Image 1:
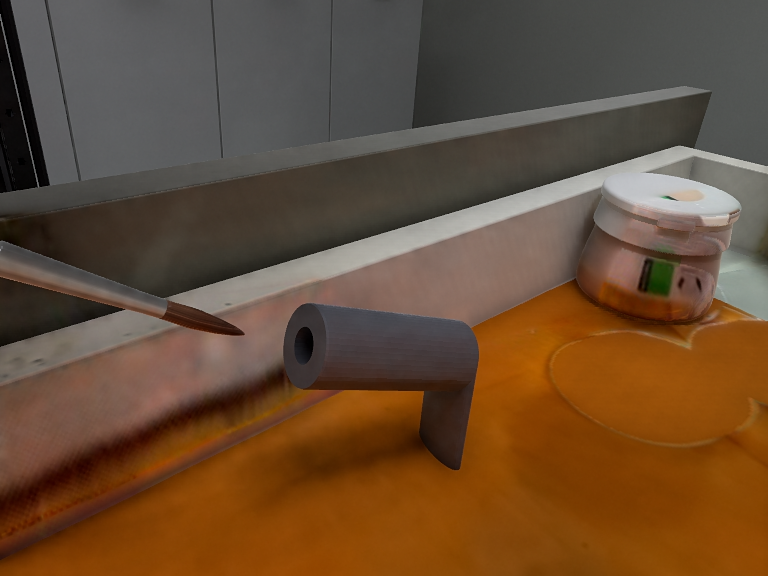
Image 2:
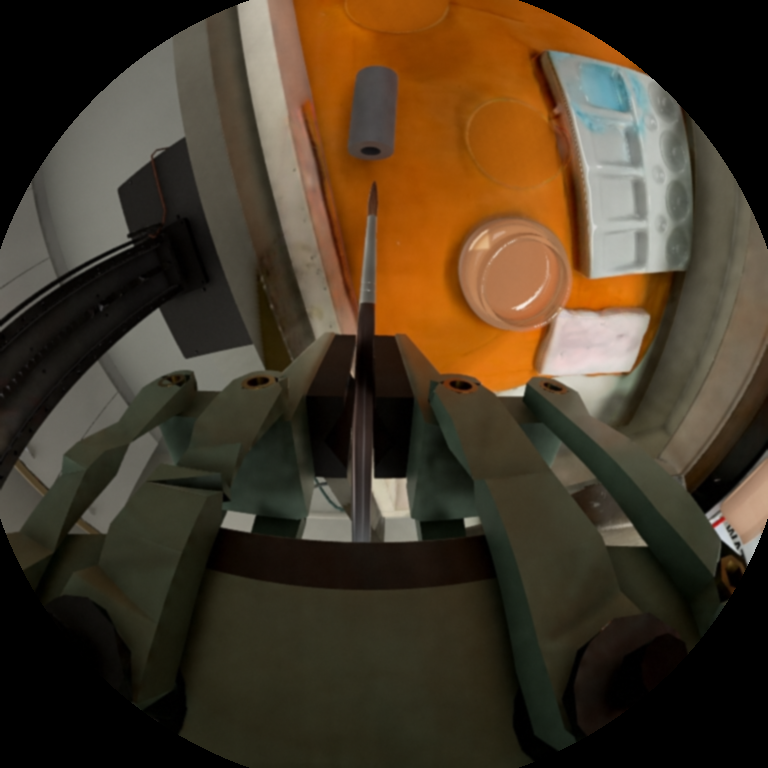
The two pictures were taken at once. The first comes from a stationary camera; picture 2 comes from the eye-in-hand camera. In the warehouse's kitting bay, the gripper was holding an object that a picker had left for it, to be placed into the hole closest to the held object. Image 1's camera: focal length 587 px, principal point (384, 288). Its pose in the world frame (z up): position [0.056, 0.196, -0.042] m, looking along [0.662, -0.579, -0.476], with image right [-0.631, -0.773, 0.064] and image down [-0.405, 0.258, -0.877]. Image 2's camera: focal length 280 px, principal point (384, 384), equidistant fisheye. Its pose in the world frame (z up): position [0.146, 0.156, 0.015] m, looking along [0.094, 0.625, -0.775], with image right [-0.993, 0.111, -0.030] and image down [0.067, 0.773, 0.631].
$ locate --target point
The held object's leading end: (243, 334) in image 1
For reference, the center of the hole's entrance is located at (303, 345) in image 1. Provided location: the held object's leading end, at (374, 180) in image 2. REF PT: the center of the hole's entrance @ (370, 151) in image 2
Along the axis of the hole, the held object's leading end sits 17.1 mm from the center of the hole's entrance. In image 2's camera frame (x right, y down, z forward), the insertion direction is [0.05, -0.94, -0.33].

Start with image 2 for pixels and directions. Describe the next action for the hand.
Swing the object's rear end 13 degrees farther from the camera, pivoting on its leading end. Shift the object 2.6 mm left and 3.7 mm farther from the camera. Then guide it straight in.

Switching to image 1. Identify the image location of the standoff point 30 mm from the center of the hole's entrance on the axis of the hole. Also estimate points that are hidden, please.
(175, 337)

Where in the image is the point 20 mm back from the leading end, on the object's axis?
(155, 306)

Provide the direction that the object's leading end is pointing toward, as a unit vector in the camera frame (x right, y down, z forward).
[0.68, 0.31, 0.66]

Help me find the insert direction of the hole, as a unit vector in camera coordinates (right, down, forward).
[0.79, 0.12, 0.60]

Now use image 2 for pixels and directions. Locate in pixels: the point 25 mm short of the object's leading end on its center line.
(371, 231)

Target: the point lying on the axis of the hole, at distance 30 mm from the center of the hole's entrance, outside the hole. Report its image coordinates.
(366, 210)

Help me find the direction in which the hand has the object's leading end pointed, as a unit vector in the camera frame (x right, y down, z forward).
[0.04, -0.99, -0.11]

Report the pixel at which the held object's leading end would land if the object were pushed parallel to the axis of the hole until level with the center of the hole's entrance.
(376, 147)

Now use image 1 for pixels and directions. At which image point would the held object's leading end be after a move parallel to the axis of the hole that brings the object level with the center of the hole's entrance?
(313, 339)

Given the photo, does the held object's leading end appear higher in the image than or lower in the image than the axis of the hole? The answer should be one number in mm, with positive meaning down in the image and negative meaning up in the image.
-1.7
